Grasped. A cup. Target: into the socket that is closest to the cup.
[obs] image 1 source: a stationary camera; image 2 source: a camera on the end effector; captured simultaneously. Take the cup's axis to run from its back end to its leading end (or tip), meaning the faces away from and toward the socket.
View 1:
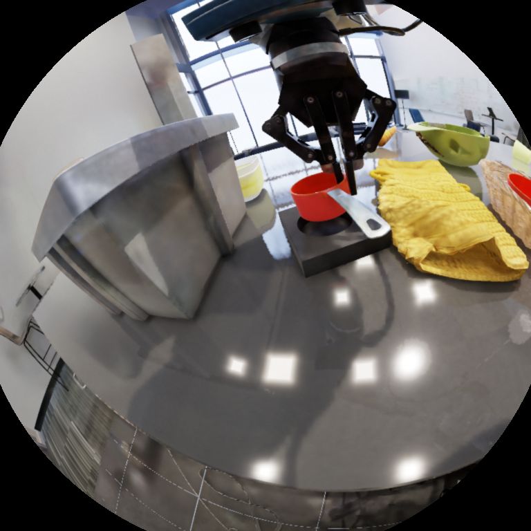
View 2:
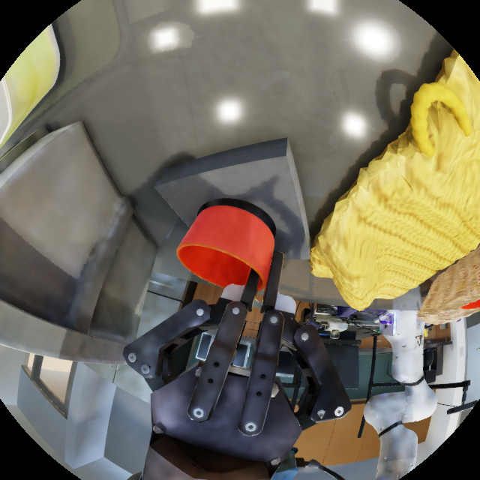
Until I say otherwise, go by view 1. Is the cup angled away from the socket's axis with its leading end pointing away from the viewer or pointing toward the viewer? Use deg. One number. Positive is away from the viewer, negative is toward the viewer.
-2
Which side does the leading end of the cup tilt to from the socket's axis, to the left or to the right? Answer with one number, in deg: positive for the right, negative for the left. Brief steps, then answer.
Leading end at (325, 208)
30 mm back along its center line: (318, 183)
If it were straight, that would be at (320, 183)
The difference has a component of 2.8 px to the left
At about 0.94 px/mm, that's 2.8 / 0.94 = 3.0 mm
Its back end leans asin(3.0 / 30) = 6° that way, so its leading end points to the right
Final answer: 6
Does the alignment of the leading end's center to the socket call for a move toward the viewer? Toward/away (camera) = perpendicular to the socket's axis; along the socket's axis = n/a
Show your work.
View 1: leading end at (325, 208), socket at (324, 219)
View 2: leading end at (235, 233), socket at (235, 227)
Let g be the gap along the axis, d the offset away from view 1's camera, and s the offset to the right in view 1
s ≈ 3.0 mm
In view 1 it looks 12.2 mm out along the axis: 0.86 g + 0.51 d = 12.2
In view 2 it looks 4.0 mm out along the axis: 0.82 g - 0.55 d - 0.14 s = 4.0
Solving: g = 10.1 mm, d = 7.0 mm
Final answer: yes
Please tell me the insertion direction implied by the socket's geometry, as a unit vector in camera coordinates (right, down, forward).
[0.30, 0.72, 0.63]
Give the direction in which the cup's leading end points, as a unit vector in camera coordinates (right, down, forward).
[0.39, 0.72, 0.58]
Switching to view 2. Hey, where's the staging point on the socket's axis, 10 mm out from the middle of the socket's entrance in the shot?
(232, 237)
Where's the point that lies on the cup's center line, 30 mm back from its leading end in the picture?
(220, 268)
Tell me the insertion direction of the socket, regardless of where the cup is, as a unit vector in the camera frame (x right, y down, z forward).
[0.21, -0.83, 0.52]
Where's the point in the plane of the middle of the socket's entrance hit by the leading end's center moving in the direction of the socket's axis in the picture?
(238, 222)
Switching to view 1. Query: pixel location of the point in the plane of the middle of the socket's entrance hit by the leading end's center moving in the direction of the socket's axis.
(326, 215)
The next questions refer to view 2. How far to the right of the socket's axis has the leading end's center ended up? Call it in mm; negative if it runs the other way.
1.2
